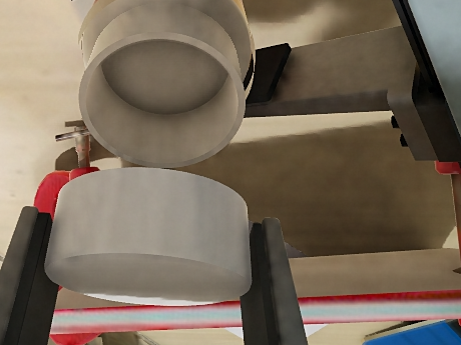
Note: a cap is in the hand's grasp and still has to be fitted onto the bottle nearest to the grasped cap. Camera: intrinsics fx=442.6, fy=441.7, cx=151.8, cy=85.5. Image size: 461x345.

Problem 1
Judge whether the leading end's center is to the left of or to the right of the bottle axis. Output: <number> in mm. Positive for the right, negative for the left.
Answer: 0
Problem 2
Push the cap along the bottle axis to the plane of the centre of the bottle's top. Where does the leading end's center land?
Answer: (154, 171)
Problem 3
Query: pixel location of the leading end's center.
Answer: (151, 209)
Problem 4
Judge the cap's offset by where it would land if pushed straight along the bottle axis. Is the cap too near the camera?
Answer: No
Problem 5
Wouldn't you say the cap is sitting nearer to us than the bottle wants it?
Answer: No
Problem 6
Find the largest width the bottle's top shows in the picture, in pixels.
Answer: 168 px
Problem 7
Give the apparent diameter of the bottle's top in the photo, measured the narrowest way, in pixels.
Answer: 137 px
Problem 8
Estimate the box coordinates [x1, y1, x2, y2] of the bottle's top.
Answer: [78, 31, 245, 169]
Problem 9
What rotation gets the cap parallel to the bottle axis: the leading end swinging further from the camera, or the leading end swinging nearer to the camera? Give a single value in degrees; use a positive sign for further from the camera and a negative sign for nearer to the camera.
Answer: +20
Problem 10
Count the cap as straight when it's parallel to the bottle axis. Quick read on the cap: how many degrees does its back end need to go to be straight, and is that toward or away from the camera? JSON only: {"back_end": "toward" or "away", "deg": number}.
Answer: {"back_end": "toward", "deg": 20}
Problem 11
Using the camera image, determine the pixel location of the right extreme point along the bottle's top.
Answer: (245, 113)
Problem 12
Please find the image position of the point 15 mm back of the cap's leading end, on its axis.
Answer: (148, 265)
